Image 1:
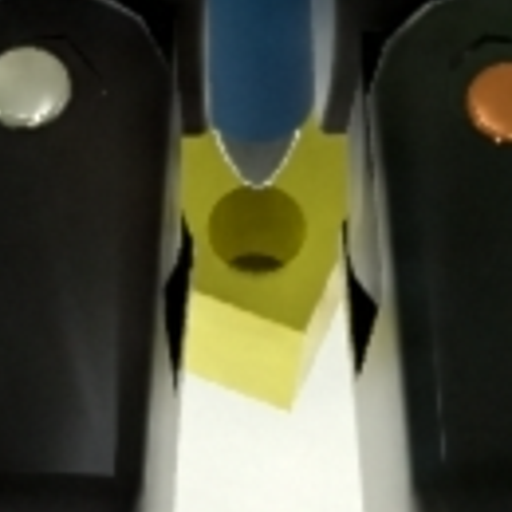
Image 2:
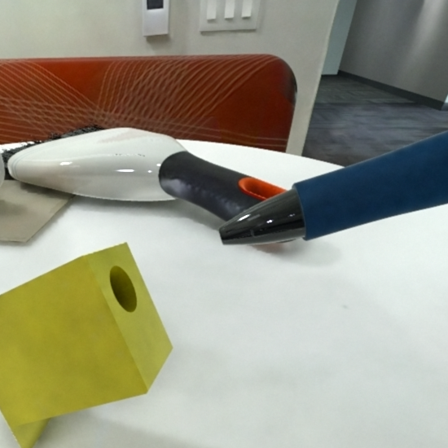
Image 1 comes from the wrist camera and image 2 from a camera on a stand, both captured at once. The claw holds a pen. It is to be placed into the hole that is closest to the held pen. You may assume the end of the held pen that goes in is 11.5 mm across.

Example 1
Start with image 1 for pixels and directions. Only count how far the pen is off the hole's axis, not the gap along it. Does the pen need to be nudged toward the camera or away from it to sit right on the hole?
Away from it
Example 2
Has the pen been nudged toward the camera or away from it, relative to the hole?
Toward it
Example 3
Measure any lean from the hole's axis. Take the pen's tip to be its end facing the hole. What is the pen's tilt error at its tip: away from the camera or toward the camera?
The tip is off by 7° toward the camera.
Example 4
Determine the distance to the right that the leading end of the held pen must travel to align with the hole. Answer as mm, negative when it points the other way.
0
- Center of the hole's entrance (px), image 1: (256, 228)
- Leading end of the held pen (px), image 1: (257, 171)
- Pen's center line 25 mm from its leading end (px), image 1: (258, 41)
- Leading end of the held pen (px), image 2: (220, 236)
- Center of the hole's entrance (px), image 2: (124, 288)
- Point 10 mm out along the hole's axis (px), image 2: (159, 274)
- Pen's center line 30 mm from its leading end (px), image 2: (383, 187)
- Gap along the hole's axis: 26 mm
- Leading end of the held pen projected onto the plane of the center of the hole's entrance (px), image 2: (118, 279)
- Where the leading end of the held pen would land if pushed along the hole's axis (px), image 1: (254, 249)
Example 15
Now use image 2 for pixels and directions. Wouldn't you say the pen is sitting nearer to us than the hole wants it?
Yes
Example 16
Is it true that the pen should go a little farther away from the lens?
Yes
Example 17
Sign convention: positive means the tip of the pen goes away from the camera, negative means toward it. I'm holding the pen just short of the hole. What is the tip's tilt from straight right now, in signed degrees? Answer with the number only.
-4
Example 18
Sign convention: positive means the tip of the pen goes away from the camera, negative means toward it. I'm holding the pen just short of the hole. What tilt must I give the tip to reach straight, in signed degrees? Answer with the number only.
4
